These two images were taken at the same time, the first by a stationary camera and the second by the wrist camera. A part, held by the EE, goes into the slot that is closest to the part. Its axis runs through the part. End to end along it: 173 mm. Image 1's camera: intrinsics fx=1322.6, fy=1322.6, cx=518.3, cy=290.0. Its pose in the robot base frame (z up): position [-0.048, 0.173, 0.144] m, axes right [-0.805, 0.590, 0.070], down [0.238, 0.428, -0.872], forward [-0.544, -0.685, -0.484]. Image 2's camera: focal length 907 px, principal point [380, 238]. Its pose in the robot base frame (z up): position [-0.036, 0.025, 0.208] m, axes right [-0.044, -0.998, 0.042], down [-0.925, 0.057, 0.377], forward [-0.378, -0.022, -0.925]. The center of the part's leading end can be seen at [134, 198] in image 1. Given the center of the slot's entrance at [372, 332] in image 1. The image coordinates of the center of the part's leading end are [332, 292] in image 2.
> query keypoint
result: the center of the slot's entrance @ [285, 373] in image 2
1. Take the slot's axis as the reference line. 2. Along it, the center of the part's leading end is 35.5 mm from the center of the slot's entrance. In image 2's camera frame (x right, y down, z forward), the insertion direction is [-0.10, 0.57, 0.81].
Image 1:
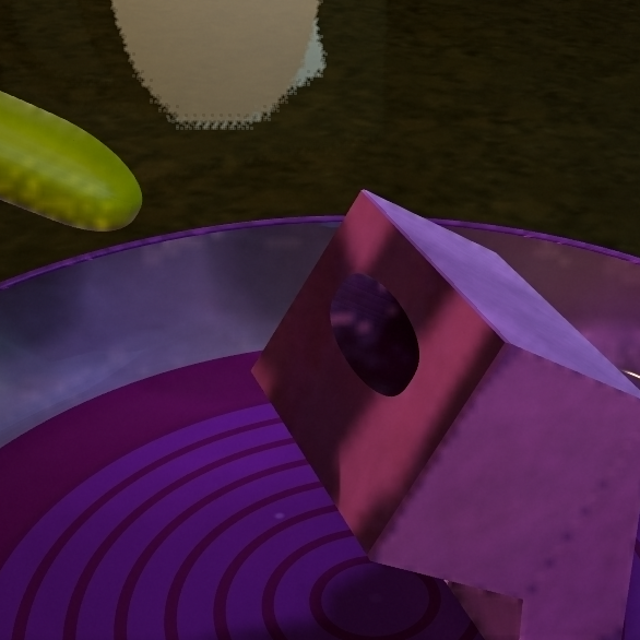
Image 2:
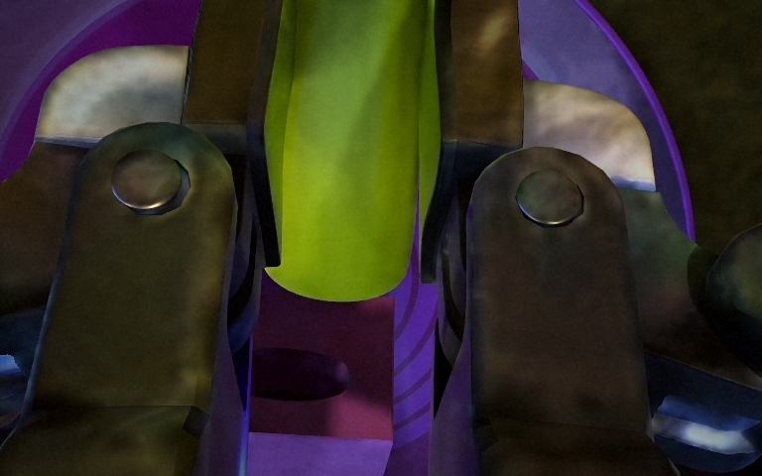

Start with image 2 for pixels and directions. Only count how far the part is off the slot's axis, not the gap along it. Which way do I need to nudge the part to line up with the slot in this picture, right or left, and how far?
Left, 7 mm
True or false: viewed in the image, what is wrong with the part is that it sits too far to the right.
True
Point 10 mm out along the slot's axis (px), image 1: [313, 309]
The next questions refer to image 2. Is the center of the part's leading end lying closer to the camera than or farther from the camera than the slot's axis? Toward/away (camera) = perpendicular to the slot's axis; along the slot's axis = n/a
Closer
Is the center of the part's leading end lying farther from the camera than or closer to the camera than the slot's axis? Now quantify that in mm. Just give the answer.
Closer, 2 mm
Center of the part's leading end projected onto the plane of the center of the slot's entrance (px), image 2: [321, 387]
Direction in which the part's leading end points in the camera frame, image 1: [0.70, 0.32, 0.64]
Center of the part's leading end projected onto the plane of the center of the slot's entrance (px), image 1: [361, 292]
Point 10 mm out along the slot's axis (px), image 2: [286, 349]
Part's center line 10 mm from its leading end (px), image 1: [59, 167]
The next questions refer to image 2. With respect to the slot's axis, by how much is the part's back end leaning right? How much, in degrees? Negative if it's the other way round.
-1
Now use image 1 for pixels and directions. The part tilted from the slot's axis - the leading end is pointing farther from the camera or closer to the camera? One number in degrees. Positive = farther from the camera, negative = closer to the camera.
0
